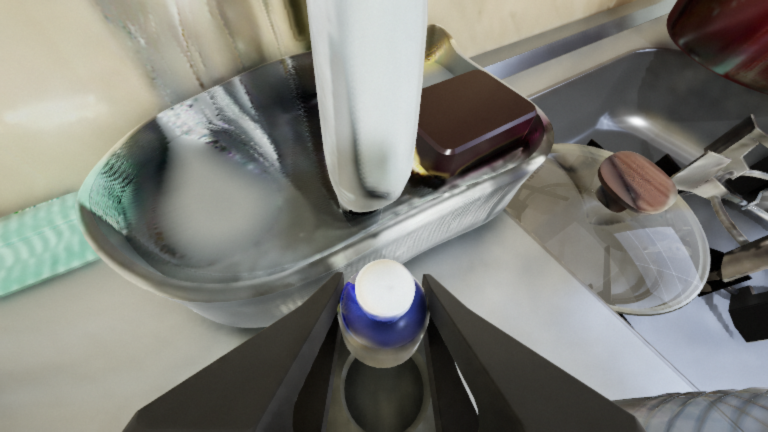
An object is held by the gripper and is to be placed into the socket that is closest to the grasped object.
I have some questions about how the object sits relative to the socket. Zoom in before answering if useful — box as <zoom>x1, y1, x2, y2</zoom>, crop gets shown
<zoom>230, 162, 500, 432</zoom>
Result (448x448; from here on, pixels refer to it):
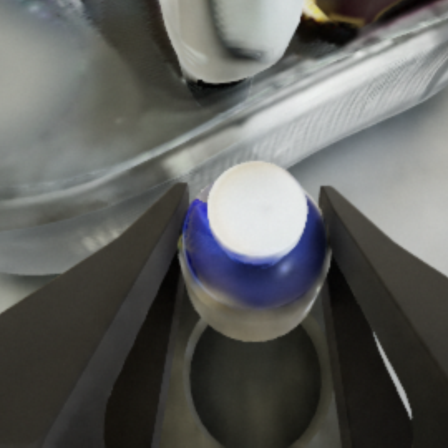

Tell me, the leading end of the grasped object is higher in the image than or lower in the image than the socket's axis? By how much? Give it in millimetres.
higher, 19.7 mm

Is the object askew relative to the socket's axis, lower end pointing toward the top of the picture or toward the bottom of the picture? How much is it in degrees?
down, 4°

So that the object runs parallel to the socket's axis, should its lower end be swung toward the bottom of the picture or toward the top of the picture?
up

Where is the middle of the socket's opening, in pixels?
[258, 368]

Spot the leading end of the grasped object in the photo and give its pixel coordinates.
[252, 265]

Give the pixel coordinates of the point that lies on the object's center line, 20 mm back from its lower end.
[256, 233]

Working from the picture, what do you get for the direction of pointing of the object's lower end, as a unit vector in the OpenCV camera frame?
[-0.05, 0.62, 0.78]

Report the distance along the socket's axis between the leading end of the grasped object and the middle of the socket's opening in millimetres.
Can't tell exactly when looking along the axis: roughly 17 to 32 mm. A look from the side would help.

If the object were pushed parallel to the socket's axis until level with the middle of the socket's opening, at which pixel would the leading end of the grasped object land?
[250, 284]
